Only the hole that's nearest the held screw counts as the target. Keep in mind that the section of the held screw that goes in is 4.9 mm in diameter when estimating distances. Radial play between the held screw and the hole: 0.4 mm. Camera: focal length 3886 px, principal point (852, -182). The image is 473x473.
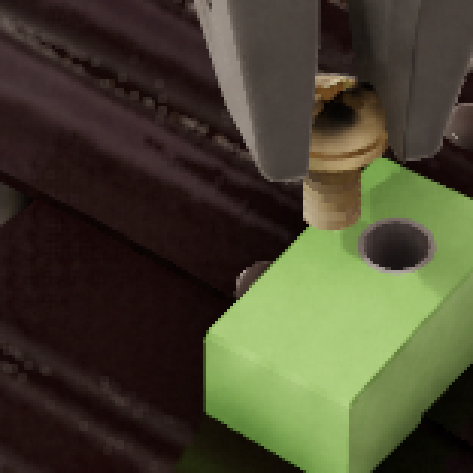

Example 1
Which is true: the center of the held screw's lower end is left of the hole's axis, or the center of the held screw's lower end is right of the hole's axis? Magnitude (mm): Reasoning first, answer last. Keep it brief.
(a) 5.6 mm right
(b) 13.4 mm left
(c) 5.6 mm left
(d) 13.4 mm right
Leading end at (332, 217), hole at (396, 245)
Gap along the axis ≈ 2.9 mm
Pushed straight in, it lands at (331, 240)
Its miss has a component of 65.1 px left
Scale that way ≈ 11.65 px/mm
Offset = 65.1 / 11.65 = 5.6 mm
Final answer: c

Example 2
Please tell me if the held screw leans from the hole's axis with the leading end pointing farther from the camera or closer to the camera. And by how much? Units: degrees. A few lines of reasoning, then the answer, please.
Leading end at (332, 217)
10 mm back along its center line: (332, 124)
If it were straight, that would be at (333, 133)
The difference has a component of 9.8 px farther from the camera
At about 8.29 px/mm, that's 9.8 / 8.29 = 1.2 mm
Its upper end leans asin(1.2 / 10) = 7° that way, so its leading end points closer to the camera
Final answer: Closer, 7 degrees
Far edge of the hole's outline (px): (397, 222)
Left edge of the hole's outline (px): (363, 245)
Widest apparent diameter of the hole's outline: 66 px
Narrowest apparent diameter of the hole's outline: 47 px
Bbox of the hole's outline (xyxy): [363, 222, 429, 269]
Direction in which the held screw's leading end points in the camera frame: [-0.07, 0.84, 0.54]
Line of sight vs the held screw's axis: 51 degrees
